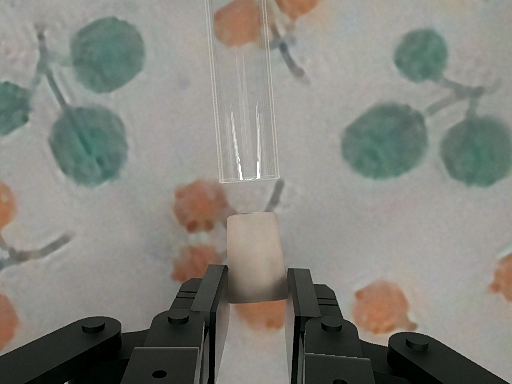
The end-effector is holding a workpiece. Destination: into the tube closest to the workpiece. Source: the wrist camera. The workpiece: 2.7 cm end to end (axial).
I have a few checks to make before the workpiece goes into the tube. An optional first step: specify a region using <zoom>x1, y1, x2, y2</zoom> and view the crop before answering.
<zoom>170, 170, 340, 340</zoom>
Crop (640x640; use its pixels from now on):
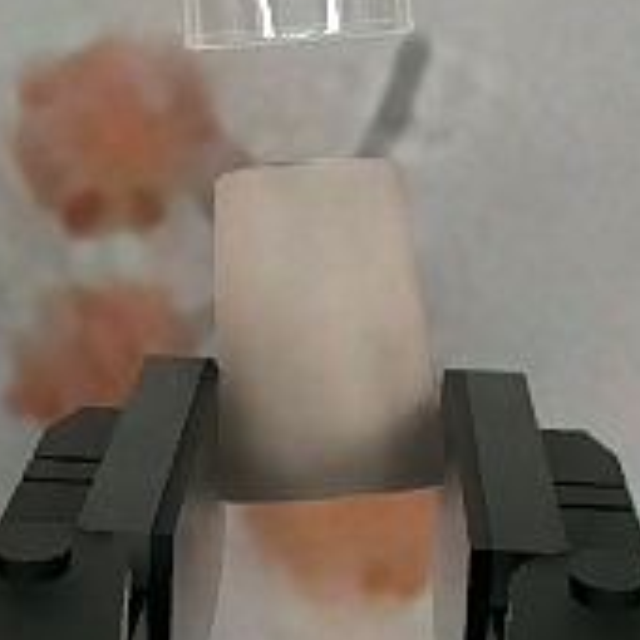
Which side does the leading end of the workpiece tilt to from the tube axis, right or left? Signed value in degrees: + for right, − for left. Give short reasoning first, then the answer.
Leading end at [308, 170]
20 mm back along its center line: [327, 407]
If it were straight, that would be at [327, 402]
The difference has a component of 0.8 px left
At about 11.82 px/mm, that's 0.8 / 11.82 = 0.1 mm
Its back end leans asin(0.1 / 20) = 0° that way
Answer: 0
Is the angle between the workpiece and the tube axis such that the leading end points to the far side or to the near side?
Far side
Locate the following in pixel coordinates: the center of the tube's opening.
[300, 40]
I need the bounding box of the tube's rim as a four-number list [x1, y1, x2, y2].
[201, 32, 399, 48]
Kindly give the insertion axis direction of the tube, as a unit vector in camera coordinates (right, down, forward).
[-0.08, -1.00, -0.03]
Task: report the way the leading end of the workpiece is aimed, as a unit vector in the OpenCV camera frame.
[-0.08, -0.98, 0.16]
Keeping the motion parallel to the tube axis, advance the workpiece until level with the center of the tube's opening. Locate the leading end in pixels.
[297, 40]
